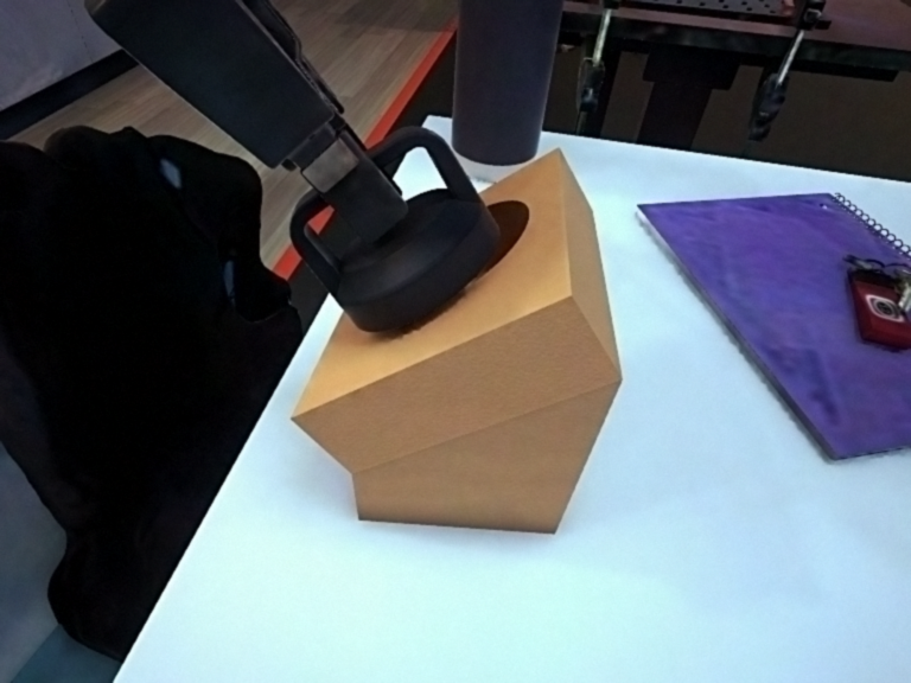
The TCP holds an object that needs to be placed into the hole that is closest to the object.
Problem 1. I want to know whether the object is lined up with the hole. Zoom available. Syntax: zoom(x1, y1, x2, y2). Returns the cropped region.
zoom(300, 110, 680, 490)
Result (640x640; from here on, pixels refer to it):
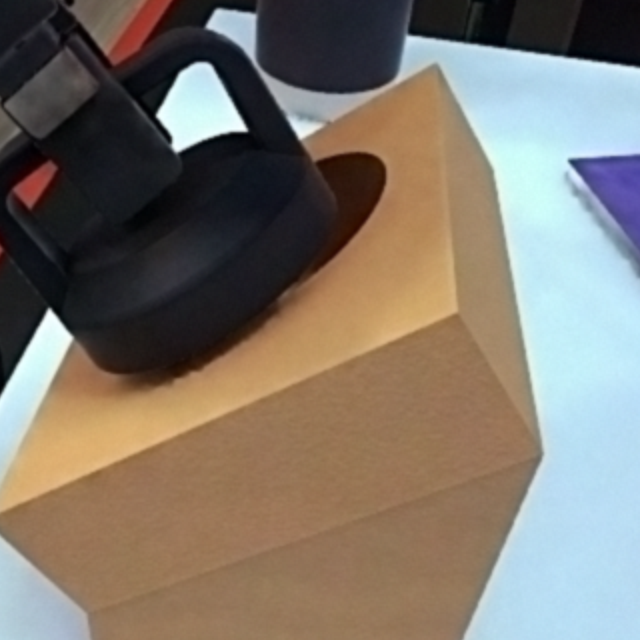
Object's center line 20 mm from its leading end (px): (166, 212)
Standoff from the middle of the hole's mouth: 4.5 mm
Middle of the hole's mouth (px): (261, 242)
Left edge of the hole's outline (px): (149, 326)
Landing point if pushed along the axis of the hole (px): (219, 286)
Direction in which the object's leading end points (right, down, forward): [0.51, 0.70, 0.49]
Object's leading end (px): (209, 273)

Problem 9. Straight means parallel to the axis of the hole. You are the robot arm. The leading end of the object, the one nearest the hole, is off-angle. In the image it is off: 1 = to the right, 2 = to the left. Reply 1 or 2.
2

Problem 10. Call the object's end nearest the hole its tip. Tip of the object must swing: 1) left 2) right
2

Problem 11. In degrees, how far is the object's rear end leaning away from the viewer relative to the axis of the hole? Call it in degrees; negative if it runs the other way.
-1

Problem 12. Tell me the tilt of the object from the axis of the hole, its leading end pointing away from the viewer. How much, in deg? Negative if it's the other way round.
1
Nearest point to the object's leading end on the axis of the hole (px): (252, 229)

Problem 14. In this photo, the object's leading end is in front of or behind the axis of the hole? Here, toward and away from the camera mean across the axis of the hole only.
In front

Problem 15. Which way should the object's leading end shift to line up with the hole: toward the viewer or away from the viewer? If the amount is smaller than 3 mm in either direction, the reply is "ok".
Away
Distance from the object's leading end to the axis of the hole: 17.8 mm
